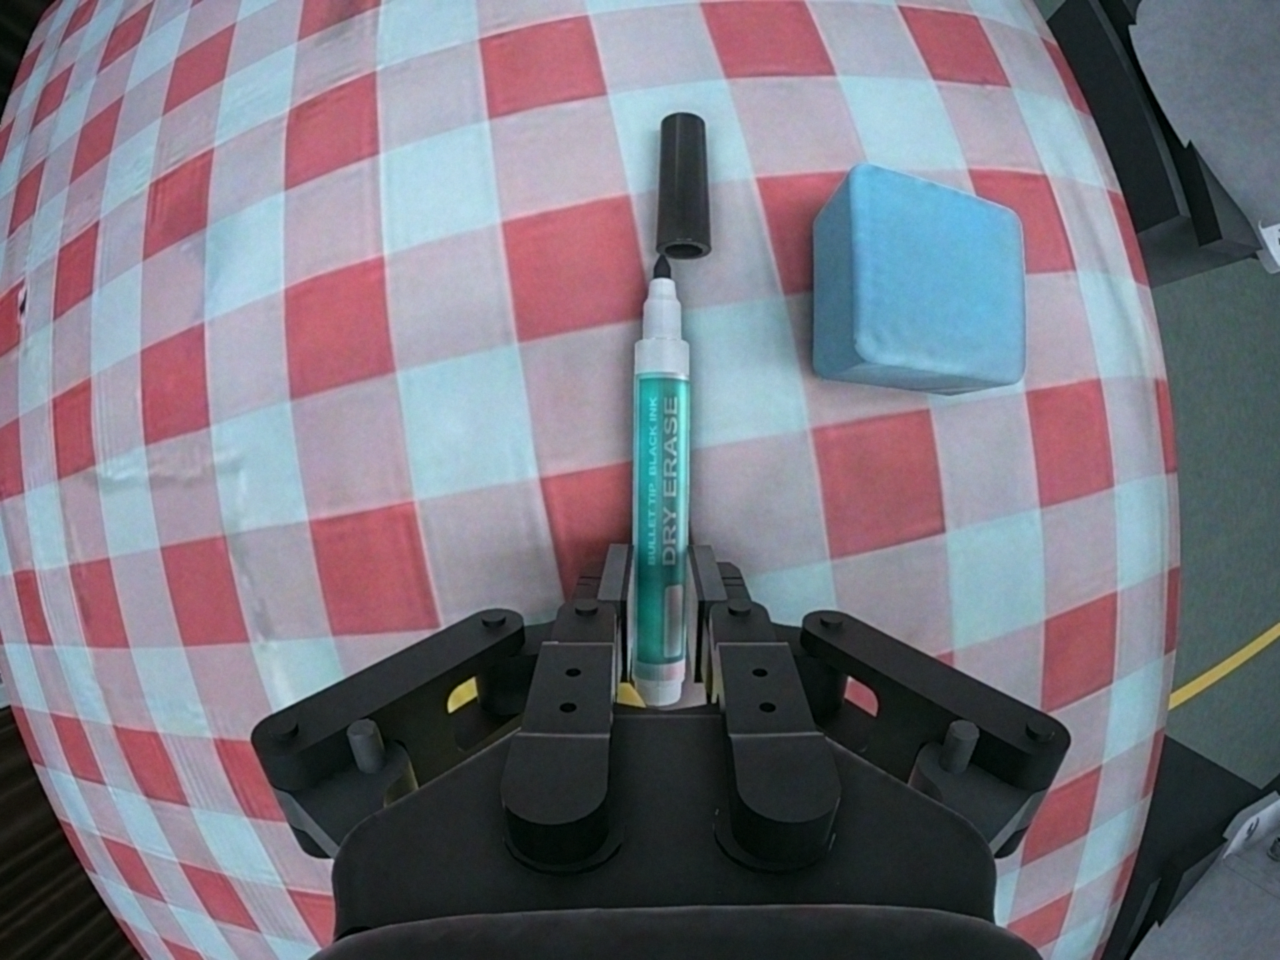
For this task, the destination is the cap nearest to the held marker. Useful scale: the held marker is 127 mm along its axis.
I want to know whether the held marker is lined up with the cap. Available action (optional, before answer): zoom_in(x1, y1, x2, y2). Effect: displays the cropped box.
zoom_in(610, 210, 750, 350)
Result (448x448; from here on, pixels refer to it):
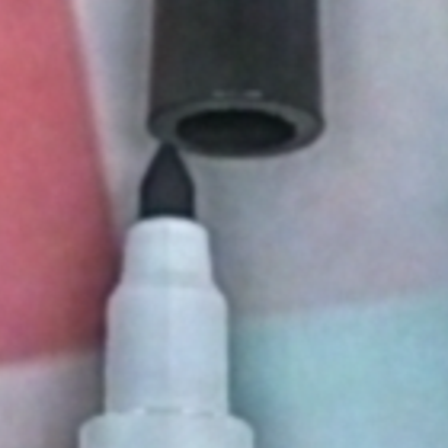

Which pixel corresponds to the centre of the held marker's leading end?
(167, 144)

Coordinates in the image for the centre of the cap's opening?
(235, 130)

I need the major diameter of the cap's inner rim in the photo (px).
122 px

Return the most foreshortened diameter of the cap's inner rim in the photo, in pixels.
42 px

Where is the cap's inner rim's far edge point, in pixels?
(234, 150)

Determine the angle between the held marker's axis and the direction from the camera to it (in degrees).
69.1°

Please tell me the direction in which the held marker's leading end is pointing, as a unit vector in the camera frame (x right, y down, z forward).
[0.01, -1.00, -0.03]

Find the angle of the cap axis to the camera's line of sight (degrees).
69.4°

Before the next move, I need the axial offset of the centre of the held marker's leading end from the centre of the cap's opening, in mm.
1.4 mm

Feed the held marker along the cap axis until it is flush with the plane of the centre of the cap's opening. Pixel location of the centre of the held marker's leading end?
(167, 129)

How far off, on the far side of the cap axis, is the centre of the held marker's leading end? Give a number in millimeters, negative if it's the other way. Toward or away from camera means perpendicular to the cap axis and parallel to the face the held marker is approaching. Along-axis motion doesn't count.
0.1

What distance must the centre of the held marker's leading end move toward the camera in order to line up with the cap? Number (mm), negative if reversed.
0.1
